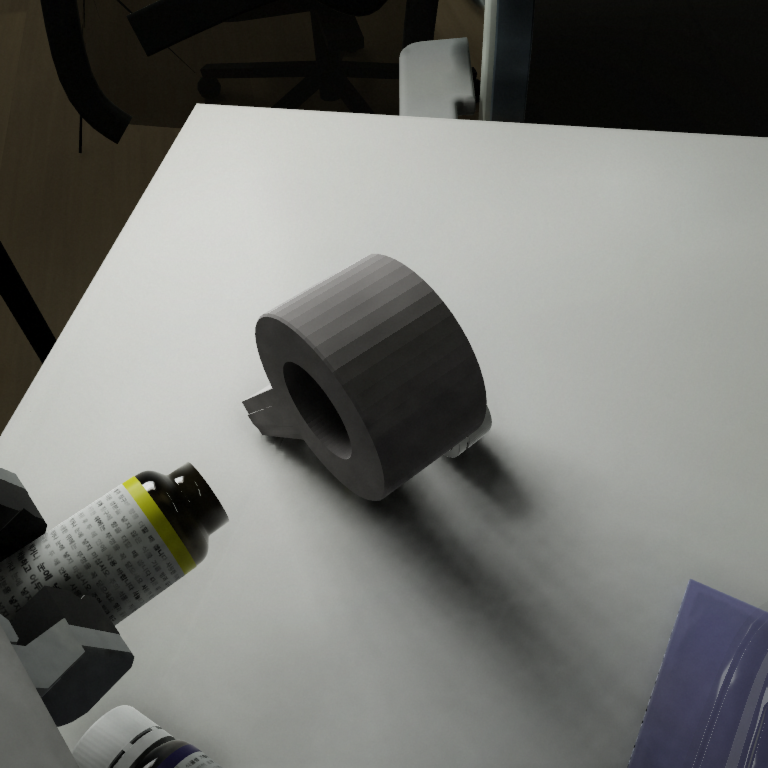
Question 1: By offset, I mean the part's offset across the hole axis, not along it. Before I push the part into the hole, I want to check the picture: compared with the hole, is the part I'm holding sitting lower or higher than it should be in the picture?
lower
